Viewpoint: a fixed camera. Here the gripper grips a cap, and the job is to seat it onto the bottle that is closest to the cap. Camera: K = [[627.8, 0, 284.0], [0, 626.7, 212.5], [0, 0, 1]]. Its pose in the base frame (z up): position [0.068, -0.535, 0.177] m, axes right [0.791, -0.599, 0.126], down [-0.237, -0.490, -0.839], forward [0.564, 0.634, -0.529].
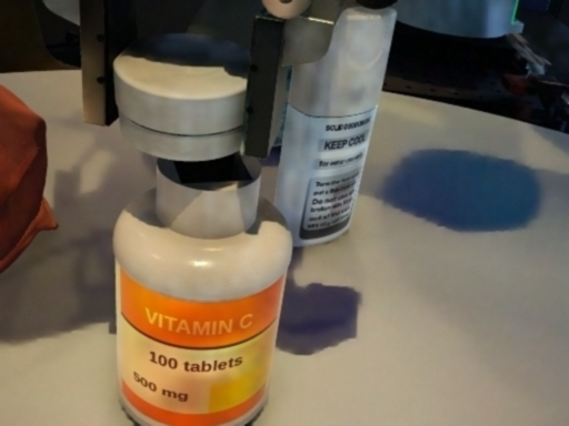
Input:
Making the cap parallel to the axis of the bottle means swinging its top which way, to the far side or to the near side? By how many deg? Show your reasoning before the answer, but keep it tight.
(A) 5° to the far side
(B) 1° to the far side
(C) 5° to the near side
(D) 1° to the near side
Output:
If it were straight, the cap would be seen about 65° from end-on
It's seen about 60° from end-on
Its top leans 65 - 60 = 5° to the near side, so its leading end points to the far side
So: A
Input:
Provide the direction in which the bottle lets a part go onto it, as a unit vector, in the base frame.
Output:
[0.00, 0.00, -1.00]
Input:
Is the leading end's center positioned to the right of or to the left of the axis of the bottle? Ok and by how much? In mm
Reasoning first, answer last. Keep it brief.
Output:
Leading end at (188, 123), bottle at (209, 164)
Gap along the axis ≈ 12.9 mm
Pushed straight on, it lands at (186, 163)
Its miss has a component of 23.2 px left
Scale that way ≈ 3.4 px/mm
Offset = 23.2 / 3.4 = 6.8 mm
So: left, 6.8 mm
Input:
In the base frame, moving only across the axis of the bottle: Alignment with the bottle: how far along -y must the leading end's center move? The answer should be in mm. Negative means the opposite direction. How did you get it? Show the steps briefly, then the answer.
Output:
Move right ≈ 6.8 mm, along [0.85, -0.53, 0.00]
Move to the far side ≈ 0.6 mm, along [0.53, 0.85, 0.00]
y: 6.8 × -0.53 + 0.6 × 0.85 = -3.1 mm
So: 3.1
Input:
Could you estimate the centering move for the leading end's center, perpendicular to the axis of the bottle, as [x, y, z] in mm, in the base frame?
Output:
[6.1, -3.1, 0.0]
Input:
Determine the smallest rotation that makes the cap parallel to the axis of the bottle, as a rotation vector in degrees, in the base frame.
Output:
[-4, 5, 0]
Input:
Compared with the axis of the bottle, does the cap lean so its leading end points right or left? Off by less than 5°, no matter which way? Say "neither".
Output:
neither
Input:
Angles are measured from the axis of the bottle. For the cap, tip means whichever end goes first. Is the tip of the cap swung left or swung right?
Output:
It's swung right.
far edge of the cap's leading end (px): (191, 92)
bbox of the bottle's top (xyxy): [156, 140, 262, 190]
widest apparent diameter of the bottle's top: 106 px
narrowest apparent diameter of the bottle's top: 50 px
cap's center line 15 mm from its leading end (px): (189, 75)
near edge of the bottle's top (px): (209, 191)
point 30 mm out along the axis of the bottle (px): (216, 67)
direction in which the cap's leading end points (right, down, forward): [-0.10, 0.78, 0.61]
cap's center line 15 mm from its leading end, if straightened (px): (191, 73)
